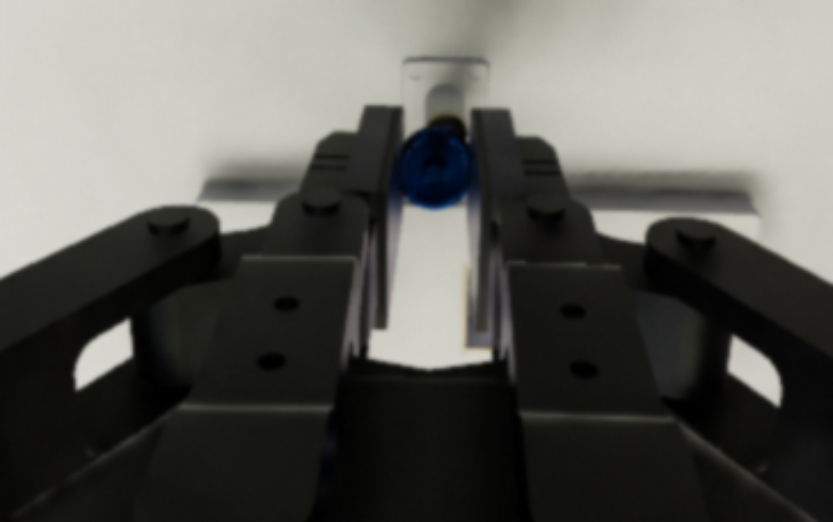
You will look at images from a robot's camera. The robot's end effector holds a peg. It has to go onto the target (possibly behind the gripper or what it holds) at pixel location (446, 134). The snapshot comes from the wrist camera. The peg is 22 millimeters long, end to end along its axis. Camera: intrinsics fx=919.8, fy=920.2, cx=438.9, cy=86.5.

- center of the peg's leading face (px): (436, 163)
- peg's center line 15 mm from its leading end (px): (435, 169)
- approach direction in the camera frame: [0.01, -0.36, 0.93]
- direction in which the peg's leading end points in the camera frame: [0.01, 0.01, 1.00]
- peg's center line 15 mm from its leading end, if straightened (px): (435, 201)
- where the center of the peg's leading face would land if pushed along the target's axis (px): (436, 155)
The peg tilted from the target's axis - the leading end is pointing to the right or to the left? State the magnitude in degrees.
0 degrees
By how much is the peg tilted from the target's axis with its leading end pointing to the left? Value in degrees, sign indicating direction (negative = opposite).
0
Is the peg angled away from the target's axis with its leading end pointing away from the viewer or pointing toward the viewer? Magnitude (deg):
away, 21 degrees
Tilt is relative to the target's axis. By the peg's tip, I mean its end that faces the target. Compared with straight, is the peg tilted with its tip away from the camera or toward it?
It's tilted with its tip away from the camera.
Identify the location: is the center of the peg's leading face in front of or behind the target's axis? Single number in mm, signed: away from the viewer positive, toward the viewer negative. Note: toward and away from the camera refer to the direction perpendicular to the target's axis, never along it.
4.4
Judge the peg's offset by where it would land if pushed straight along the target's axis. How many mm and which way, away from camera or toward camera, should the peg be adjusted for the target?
4.4 mm toward the camera.
